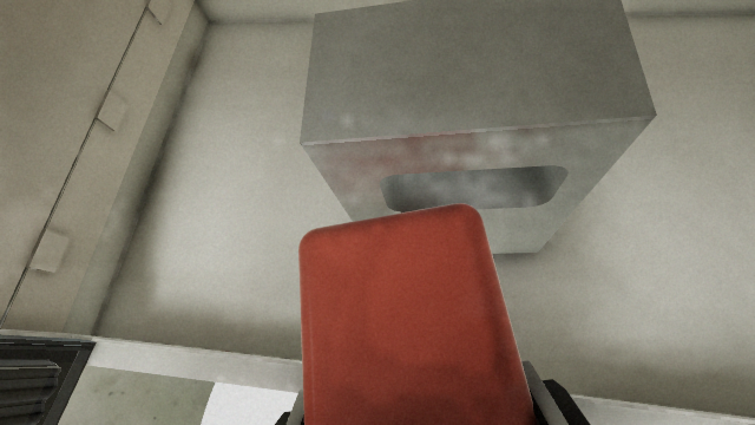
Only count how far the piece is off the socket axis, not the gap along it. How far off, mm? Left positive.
30 mm
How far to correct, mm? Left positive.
-30 mm
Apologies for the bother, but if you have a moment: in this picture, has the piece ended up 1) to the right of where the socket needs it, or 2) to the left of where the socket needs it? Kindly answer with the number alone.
2
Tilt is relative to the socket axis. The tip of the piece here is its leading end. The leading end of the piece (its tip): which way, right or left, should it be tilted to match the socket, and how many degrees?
Right, 8.8°
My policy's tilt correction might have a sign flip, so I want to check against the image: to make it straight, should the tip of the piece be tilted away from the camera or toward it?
The tip should be tilted toward the camera.
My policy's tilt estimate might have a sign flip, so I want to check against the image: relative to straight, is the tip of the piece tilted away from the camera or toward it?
The tip is tilted away from the camera.
